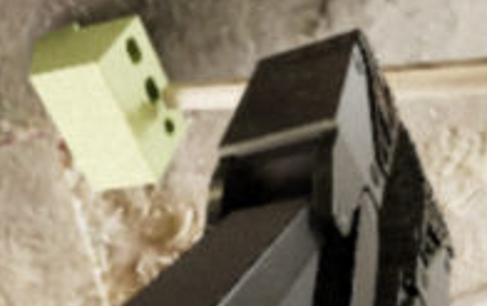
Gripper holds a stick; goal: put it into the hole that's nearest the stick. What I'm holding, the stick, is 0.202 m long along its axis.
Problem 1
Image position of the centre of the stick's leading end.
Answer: (169, 97)
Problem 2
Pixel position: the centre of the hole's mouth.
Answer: (152, 89)
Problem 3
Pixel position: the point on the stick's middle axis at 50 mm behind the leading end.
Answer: (255, 91)
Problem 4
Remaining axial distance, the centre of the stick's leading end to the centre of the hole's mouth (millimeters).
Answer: 6.5 mm
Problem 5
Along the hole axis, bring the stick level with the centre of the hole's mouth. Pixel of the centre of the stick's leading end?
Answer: (156, 99)
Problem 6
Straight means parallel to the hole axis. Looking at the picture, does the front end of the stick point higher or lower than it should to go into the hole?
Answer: higher
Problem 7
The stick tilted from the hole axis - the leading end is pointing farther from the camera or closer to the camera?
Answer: farther
